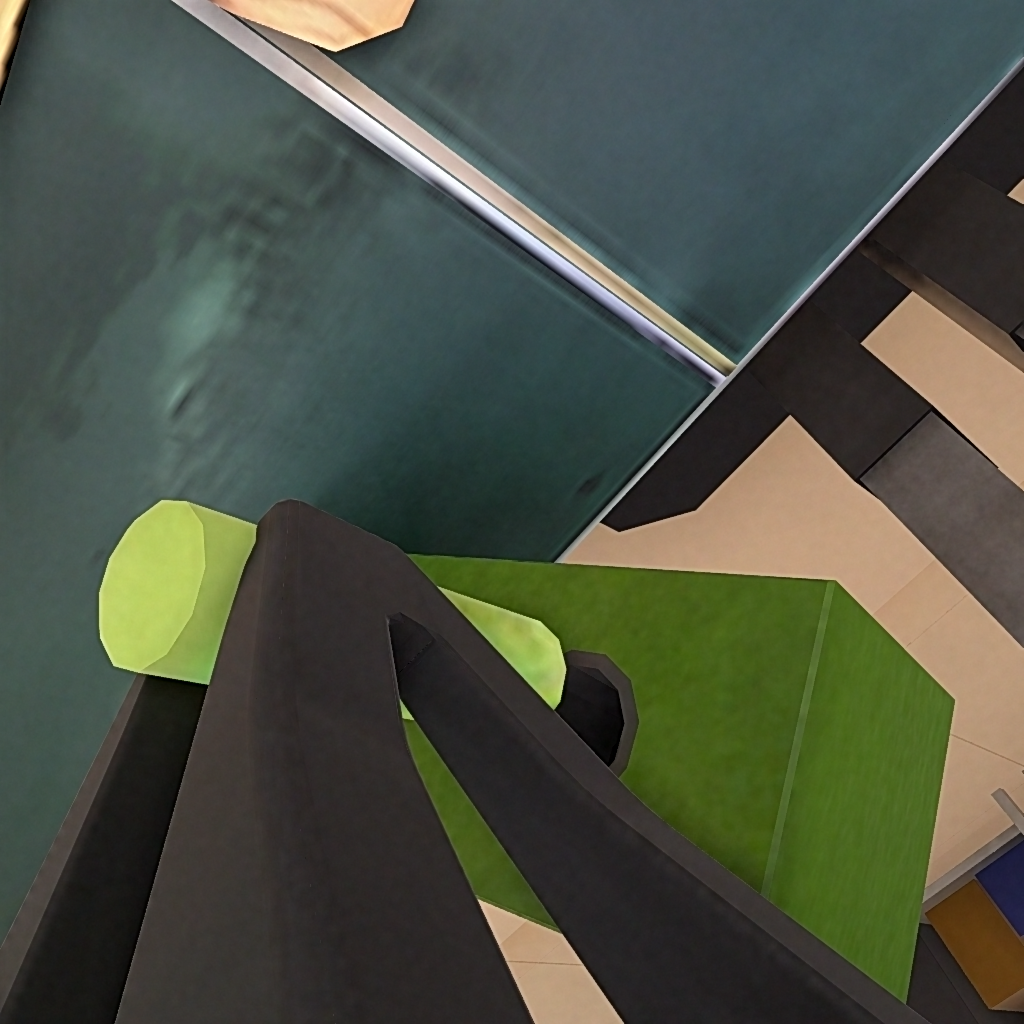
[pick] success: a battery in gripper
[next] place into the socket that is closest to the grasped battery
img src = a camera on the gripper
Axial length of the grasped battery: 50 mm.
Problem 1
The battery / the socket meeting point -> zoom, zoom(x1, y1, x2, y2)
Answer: zoom(340, 540, 690, 890)
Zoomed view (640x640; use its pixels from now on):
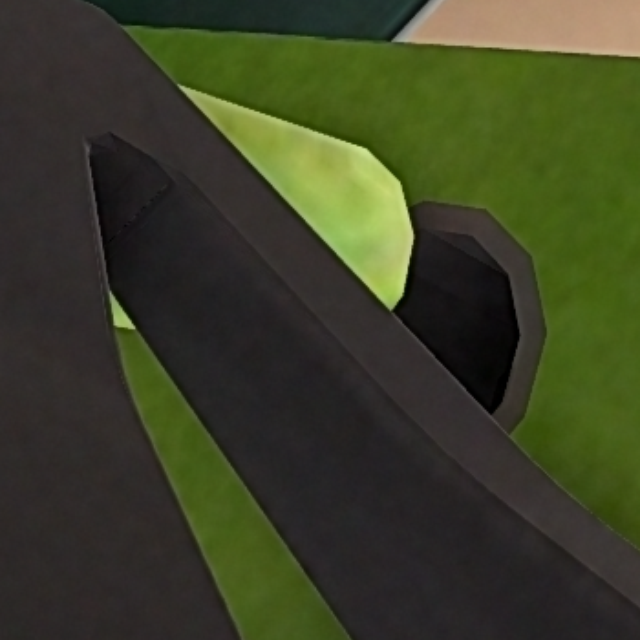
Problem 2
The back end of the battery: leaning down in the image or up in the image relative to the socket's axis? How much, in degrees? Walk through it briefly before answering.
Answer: Leading end at (331, 252)
10 mm back along its center line: (232, 226)
If it were straight, that would be at (231, 199)
The difference has a component of 23.8 px down in the image
At about 16.87 px/mm, that's 23.8 / 16.87 = 1.4 mm
Its back end leans asin(1.4 / 10) = 8° that way, so its leading end points up in the image
Answer: down, 8°
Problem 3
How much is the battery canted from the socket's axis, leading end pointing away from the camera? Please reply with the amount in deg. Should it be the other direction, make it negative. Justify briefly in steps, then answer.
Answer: If it were straight, the battery would be seen about 43° from end-on
It's seen about 38° from end-on
Its back end leans 43 - 38 = 5° toward the camera, so its leading end points away from the camera
Answer: 5
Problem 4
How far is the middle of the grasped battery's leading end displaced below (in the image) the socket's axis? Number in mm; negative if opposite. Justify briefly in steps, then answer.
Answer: Leading end at (331, 252), socket at (412, 347)
Gap along the axis ≈ 11.1 mm
Pushed straight in, it lands at (430, 303)
Its miss has a component of 47.0 px up in the image
Scale that way ≈ 14.87 px/mm
Offset = 47.0 / 14.87 = 3.2 mm
Answer: -3.2
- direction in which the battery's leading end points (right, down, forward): [0.60, 0.28, 0.75]
